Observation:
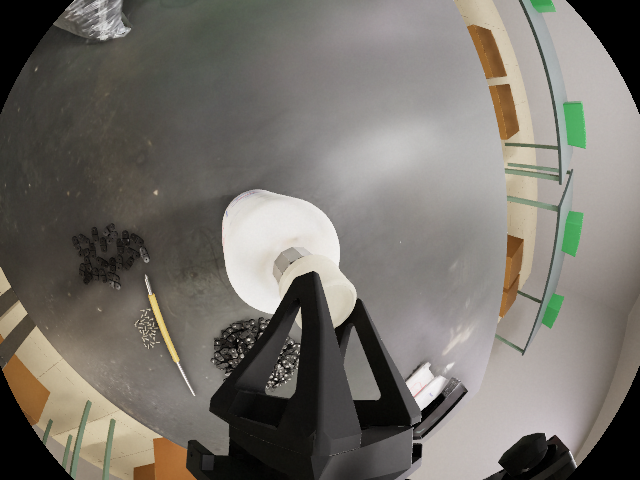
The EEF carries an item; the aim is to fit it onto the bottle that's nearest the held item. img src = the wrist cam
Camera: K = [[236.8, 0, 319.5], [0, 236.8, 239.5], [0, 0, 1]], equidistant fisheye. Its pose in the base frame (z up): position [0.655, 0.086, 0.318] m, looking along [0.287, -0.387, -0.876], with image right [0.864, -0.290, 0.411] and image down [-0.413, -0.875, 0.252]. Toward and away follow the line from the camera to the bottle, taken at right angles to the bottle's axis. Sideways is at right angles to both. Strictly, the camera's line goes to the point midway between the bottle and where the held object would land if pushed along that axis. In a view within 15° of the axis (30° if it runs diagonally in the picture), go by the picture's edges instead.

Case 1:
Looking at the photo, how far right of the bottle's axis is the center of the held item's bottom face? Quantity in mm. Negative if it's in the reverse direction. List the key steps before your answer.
Leading end at (309, 283), bottle at (305, 280)
Gap along the axis ≈ 5.9 mm
Pushed straight on, it lands at (305, 279)
Its miss has a component of 0.8 px right
Scale that way ≈ 1.59 px/mm
Offset = 0.8 / 1.59 = 0.5 mm
Final answer: 0.5

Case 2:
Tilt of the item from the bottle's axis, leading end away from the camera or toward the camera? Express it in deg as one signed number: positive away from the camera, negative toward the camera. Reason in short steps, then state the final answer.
Leading end at (309, 283)
10 mm back along its center line: (316, 293)
If it were straight, that would be at (315, 290)
The difference has a component of 2.0 px away from the camera
At about 1.41 px/mm, that's 2.0 / 1.41 = 1.4 mm
Its tail end leans asin(1.4 / 10) = 8° that way, so its leading end points toward the camera
Final answer: -8

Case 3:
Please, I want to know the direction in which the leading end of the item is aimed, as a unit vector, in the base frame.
[0.03, 0.16, -0.99]

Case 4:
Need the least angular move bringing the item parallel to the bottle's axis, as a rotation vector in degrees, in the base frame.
[-9, 2, 0]

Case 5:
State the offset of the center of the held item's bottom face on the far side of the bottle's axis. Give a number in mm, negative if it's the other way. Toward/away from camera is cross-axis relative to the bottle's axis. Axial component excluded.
-0.1

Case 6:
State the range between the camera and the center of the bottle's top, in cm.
14.9 cm

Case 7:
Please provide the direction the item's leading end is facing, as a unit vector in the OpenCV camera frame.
[-0.43, -0.40, 0.81]

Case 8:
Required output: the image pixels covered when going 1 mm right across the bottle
1.6

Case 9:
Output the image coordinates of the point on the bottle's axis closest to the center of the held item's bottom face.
(308, 284)
